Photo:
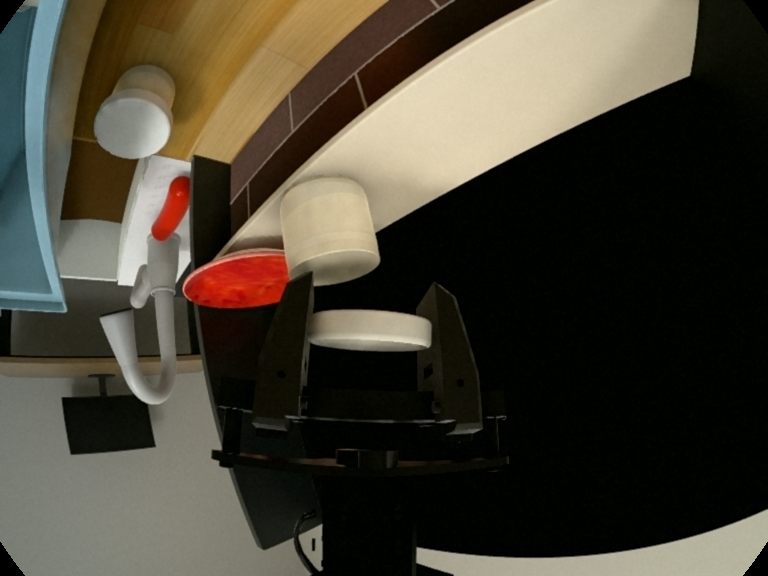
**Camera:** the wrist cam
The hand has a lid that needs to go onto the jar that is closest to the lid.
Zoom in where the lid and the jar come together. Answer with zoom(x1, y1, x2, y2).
zoom(180, 160, 460, 440)
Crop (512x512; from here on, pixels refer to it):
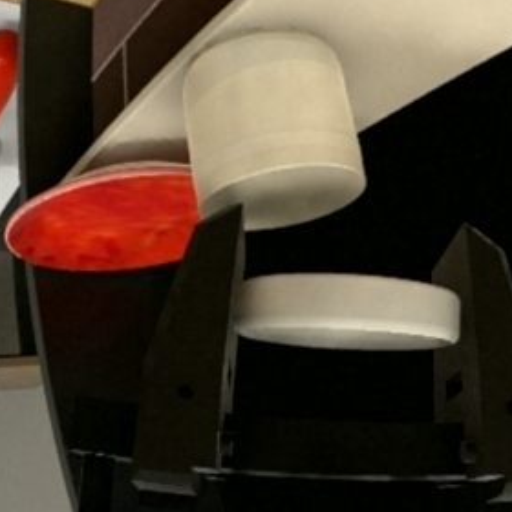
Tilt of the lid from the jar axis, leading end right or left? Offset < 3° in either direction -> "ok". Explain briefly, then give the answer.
Leading end at (346, 297)
10 mm back along its center line: (344, 346)
If it were straight, that would be at (357, 345)
The difference has a component of 13.2 px left
At about 5.05 px/mm, that's 13.2 / 5.05 = 2.6 mm
Its rear end leans asin(2.6 / 10) = 15° that way, so its leading end points right
=> Right
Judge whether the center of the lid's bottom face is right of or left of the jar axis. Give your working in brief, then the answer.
Leading end at (346, 297), jar at (283, 201)
Gap along the axis ≈ 26.4 mm
Pushed straight on, it lands at (320, 176)
Its miss has a component of 41.6 px right
Scale that way ≈ 4.52 px/mm
Offset = 41.6 / 4.52 = 9.2 mm
=> Right
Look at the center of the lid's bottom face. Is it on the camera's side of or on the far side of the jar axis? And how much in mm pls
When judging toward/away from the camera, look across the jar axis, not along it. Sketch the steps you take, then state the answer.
Leading end at (346, 297), jar at (283, 201)
Gap along the axis ≈ 26.4 mm
Pushed straight on, it lands at (320, 176)
Its miss has a component of 17.4 px towards the camera
Scale that way ≈ 1.56 px/mm
Offset = 17.4 / 1.56 = 11.2 mm
=> Camera's side, 11.2 mm
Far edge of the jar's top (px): (290, 225)
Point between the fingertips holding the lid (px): (347, 240)
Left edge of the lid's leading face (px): (236, 290)
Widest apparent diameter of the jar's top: 169 px
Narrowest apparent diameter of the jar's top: 57 px
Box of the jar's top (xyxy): [199, 165, 366, 230]
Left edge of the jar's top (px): (200, 218)
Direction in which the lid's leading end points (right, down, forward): [0.04, -0.96, 0.27]
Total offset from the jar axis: 14.5 mm
